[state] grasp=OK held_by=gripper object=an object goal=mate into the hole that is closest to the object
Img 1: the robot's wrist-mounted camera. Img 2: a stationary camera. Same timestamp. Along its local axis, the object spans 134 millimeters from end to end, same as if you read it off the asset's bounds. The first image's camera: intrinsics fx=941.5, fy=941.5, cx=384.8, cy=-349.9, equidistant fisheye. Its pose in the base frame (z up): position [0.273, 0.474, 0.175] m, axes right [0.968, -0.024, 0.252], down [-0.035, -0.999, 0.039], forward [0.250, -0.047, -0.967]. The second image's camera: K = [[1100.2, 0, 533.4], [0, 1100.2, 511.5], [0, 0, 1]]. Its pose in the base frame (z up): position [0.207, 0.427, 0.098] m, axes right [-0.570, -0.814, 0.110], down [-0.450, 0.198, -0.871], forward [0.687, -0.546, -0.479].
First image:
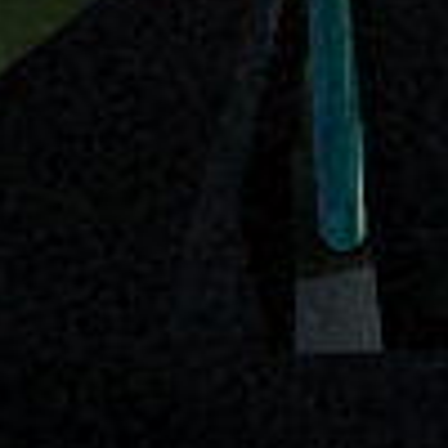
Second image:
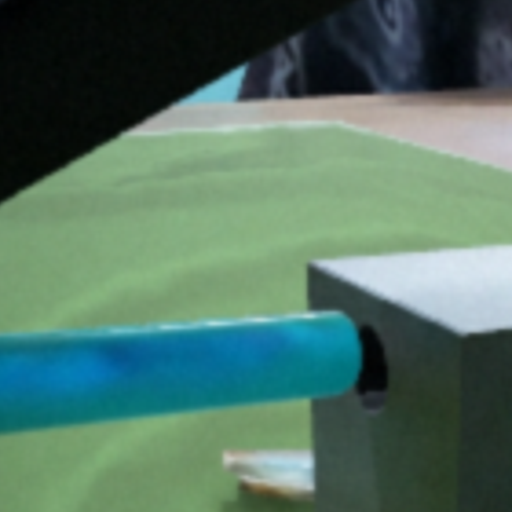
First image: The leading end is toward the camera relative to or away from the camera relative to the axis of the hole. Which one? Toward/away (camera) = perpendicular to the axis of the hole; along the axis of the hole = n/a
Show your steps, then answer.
The first image: leading end at (342, 237), hole at (344, 240)
The second image: leading end at (347, 351), hole at (369, 370)
Let g be the gap along the axis, d the offset away from the first image's camera, and s the offset to the right in the first image
s ≈ -0.3 mm
In the first image it looks 0.5 mm out along the axis: 0.78 g + 0.62 d = 0.5
In the second image it looks -1.9 mm across the axis (down is positive): 0.82 d - 0.58 s = -1.9
Solving: g = 2.7 mm, d = -2.5 mm
=> toward
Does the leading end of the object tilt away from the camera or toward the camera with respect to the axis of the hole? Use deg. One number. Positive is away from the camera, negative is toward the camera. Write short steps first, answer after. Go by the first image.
Leading end at (342, 237)
30 mm back along its center line: (335, 70)
If it were straight, that would be at (333, 67)
The difference has a component of 3.3 px toward the camera
At about 3.38 px/mm, that's 3.3 / 3.38 = 1.0 mm
Its tail end leans asin(1.0 / 30) = 2° that way, so its leading end points away from the camera
=> 2
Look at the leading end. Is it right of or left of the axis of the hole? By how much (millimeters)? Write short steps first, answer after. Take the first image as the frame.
Leading end at (342, 237), hole at (344, 240)
Gap along the axis ≈ 2.7 mm
Pushed straight in, it lands at (343, 250)
Its miss has a component of 1.8 px left
Scale that way ≈ 6.68 px/mm
Offset = 1.8 / 6.68 = 0.3 mm
=> left, 0.3 mm
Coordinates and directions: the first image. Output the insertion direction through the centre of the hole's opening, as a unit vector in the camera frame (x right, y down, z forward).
[0.02, 1.00, 0.05]
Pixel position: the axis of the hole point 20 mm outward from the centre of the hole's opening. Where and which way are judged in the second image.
(161, 399)
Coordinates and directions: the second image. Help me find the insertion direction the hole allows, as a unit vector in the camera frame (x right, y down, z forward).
[0.81, -0.20, 0.55]
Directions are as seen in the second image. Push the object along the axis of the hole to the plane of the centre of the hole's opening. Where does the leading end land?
(374, 348)
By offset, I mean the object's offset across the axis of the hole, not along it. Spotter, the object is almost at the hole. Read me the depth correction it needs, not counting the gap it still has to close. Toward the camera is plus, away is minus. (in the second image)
-1.7 mm
